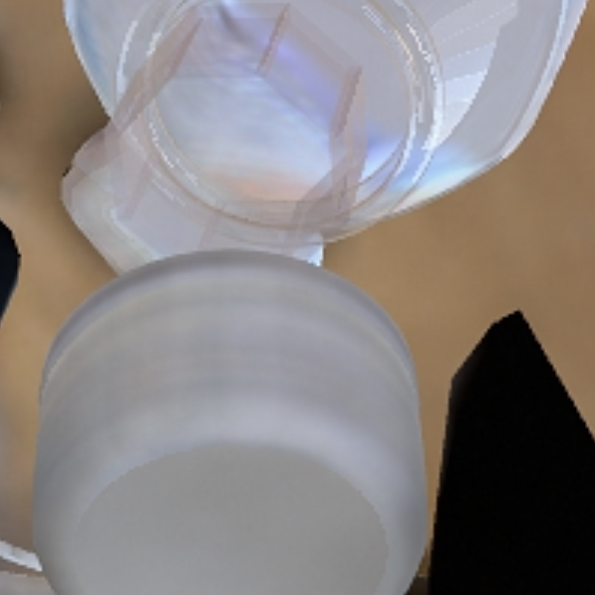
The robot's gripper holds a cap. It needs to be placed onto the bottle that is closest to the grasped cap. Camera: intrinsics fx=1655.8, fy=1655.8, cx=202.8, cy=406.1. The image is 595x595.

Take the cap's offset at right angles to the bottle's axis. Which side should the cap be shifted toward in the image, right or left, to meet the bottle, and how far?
Left, 6.6 mm
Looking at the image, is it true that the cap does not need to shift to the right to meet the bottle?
Yes
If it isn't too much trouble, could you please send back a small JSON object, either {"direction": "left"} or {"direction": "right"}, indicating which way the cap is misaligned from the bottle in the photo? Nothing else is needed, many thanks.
{"direction": "right"}
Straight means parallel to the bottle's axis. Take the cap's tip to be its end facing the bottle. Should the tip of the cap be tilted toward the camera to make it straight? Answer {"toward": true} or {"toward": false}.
{"toward": false}
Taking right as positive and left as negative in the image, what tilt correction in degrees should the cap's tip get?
13°
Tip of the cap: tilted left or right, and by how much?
Left by 13°
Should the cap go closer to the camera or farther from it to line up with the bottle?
Closer
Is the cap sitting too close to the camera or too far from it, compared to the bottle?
Too far
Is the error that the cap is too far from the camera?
Yes
